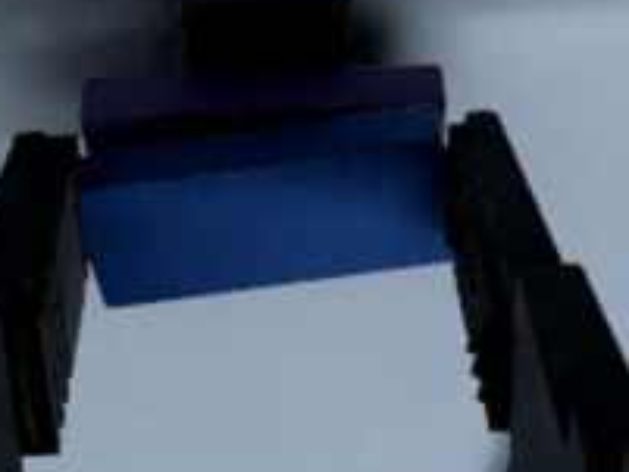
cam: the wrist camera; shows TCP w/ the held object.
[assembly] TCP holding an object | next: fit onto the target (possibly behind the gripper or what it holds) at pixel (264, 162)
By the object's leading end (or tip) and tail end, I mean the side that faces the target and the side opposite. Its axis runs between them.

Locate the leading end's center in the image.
(265, 190)

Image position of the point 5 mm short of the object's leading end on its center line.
(265, 218)

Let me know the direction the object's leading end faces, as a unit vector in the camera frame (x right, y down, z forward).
[0.00, -0.61, 0.79]

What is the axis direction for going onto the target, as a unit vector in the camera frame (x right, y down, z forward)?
[0.00, -0.77, 0.64]

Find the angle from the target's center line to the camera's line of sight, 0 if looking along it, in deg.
53°

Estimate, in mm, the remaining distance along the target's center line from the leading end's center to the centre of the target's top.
4.2 mm

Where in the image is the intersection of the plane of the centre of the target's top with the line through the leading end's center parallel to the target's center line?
(264, 162)

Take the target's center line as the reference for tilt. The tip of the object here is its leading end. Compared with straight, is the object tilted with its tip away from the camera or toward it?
It's tilted with its tip away from the camera.

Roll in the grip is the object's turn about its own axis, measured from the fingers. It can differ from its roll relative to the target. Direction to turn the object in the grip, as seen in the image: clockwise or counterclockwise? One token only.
clockwise

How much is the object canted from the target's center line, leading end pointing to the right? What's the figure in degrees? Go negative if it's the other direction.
0

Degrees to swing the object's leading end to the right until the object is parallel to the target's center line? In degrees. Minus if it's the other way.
0

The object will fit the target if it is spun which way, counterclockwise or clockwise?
clockwise

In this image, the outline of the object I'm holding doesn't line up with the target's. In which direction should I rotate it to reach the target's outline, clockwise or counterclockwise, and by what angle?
Clockwise, 8°.

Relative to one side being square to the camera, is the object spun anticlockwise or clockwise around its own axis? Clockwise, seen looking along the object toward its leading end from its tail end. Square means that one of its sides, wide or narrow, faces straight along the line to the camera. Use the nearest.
Anticlockwise
